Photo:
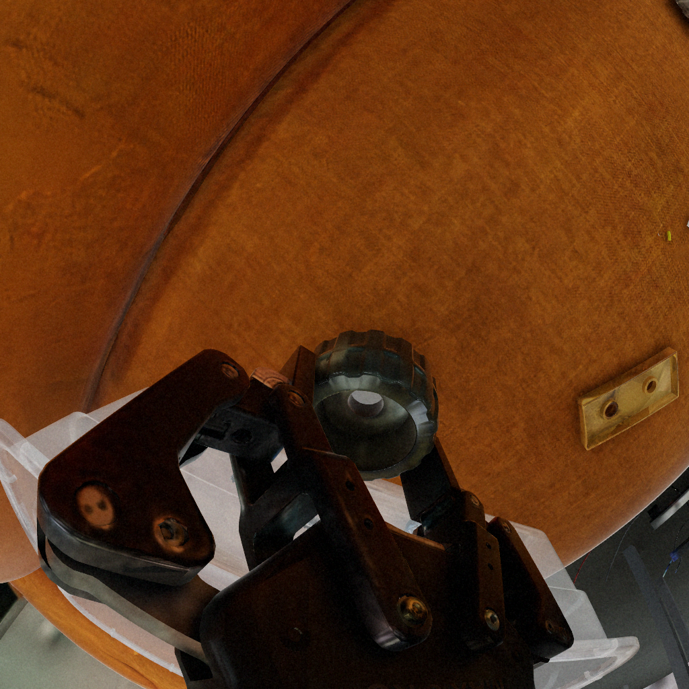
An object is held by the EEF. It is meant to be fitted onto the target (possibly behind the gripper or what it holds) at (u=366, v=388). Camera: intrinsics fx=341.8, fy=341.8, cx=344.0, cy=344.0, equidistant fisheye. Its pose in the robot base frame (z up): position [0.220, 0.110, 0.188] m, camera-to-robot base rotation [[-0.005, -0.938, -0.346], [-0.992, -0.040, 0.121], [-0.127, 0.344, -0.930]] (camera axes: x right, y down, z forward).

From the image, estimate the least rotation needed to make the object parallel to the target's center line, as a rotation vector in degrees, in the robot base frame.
[1, 8, 0]
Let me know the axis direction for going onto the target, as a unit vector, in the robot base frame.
[0.00, 0.00, -1.00]
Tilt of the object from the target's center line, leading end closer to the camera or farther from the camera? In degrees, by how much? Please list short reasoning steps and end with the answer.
If it were straight, the object would be seen about 28° from end-on
It's seen about 36° from end-on
Its back end leans 36 - 28 = 8° farther from the camera, so its leading end points closer to the camera
Answer: 8° closer
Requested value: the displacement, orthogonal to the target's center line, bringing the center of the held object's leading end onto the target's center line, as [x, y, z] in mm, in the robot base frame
[-2.7, 0.9, 0.0]
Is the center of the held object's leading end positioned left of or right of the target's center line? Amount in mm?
0.6 mm right
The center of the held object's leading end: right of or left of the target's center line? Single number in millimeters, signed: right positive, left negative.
+0.6
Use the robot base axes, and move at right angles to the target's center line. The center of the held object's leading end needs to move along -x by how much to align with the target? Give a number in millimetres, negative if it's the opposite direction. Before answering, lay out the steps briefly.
Move right ≈ -0.6 mm, along [-0.10, -0.99, 0.00]
Move farther from the camera ≈ 2.8 mm, along [-0.99, 0.10, 0.00]
x: -0.6 × -0.1 + 2.8 × -0.99 = -2.7 mm
Answer: +2.7
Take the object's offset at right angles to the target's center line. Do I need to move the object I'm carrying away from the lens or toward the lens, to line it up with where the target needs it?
I need to move it away from the lens.
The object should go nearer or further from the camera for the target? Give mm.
Further, 2.8 mm.
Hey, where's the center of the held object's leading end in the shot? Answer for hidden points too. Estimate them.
x=367, y=389
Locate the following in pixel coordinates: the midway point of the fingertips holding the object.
x=357, y=406
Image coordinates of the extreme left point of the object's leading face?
x=300, y=379
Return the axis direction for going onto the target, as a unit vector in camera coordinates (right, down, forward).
[0.13, -0.34, 0.93]
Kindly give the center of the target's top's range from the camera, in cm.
15.9 cm
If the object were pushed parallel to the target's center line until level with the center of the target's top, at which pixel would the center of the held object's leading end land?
x=368, y=383
